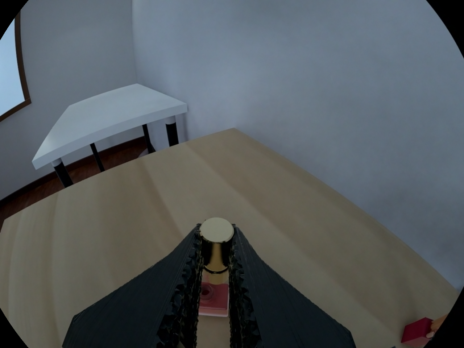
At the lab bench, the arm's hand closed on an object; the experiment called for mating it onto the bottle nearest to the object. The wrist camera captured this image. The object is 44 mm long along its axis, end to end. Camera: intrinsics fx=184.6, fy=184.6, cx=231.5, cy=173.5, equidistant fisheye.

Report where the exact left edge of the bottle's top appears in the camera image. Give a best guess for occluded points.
(197, 292)
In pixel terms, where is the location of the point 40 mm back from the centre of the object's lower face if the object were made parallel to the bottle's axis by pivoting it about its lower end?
(211, 238)
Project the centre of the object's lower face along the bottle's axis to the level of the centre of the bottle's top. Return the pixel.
(217, 281)
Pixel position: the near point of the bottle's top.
(206, 297)
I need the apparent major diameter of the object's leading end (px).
28 px
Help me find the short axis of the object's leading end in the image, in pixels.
24 px
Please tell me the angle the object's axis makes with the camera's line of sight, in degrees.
26°
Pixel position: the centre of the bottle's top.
(204, 290)
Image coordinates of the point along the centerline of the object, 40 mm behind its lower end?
(216, 234)
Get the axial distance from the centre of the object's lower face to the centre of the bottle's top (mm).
18 mm
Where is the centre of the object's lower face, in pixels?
(216, 272)
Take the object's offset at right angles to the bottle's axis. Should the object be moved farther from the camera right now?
No
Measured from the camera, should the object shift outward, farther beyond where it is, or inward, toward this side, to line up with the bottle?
Inward
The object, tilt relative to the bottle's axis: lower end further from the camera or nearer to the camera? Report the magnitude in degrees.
nearer, 3°
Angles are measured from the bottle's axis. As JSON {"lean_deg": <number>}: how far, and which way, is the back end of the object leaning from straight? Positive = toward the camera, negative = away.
{"lean_deg": -3}
